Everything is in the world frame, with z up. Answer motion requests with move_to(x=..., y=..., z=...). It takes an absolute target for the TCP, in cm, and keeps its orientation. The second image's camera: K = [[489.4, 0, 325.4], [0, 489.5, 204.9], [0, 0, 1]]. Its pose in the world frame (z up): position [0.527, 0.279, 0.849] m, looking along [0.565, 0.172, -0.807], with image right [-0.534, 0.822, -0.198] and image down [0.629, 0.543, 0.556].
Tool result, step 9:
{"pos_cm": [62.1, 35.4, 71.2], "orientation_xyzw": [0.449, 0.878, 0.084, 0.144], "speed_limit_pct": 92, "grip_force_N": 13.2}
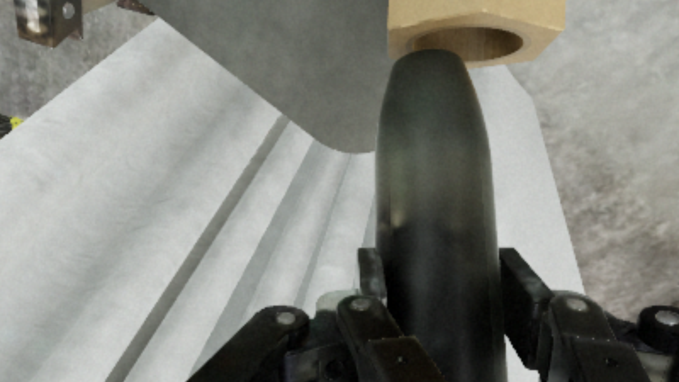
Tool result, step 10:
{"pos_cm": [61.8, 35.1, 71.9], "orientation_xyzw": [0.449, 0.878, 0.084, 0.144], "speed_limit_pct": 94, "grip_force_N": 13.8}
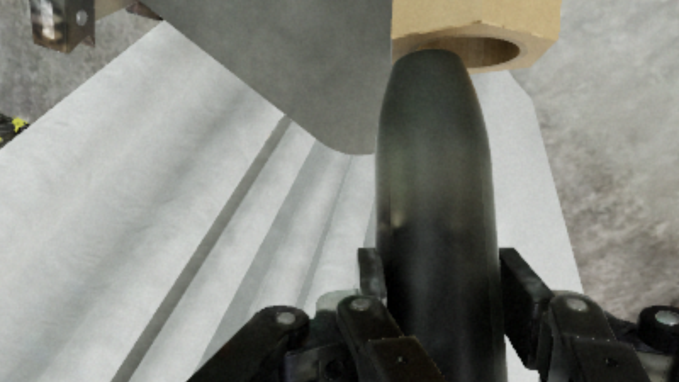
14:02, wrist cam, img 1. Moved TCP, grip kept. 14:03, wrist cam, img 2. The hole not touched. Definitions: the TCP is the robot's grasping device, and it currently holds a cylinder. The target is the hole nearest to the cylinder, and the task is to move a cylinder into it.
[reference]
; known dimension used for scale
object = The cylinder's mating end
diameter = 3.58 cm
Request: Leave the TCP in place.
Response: move_to(x=61.8, y=35.1, z=71.9)
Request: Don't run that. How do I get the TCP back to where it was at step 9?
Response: move_to(x=62.1, y=35.4, z=71.2)
